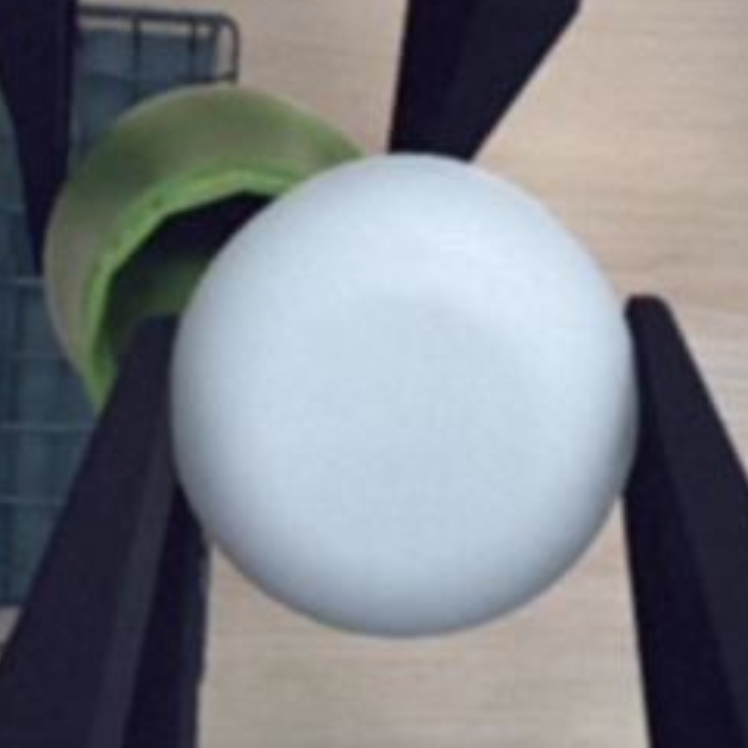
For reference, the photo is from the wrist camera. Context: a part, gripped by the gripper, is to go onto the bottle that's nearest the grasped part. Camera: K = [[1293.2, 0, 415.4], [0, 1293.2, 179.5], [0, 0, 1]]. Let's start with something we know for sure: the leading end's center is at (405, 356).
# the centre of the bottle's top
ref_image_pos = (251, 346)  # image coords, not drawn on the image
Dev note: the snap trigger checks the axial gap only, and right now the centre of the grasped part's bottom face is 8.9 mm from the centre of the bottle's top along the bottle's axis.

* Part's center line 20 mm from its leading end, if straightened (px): (444, 394)
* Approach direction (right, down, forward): [-0.18, -0.04, 0.98]
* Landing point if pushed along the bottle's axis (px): (392, 343)
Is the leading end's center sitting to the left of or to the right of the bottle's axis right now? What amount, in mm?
Right, 15.8 mm
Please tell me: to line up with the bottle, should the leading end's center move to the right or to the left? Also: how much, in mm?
Left, 15.8 mm
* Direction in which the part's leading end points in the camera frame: [-0.01, -0.08, 1.00]
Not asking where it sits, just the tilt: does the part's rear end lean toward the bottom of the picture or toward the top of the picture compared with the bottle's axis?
Down
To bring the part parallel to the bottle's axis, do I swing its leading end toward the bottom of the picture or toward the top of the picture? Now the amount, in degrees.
Down, 2°
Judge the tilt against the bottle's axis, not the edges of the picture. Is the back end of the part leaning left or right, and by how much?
Left, 10°
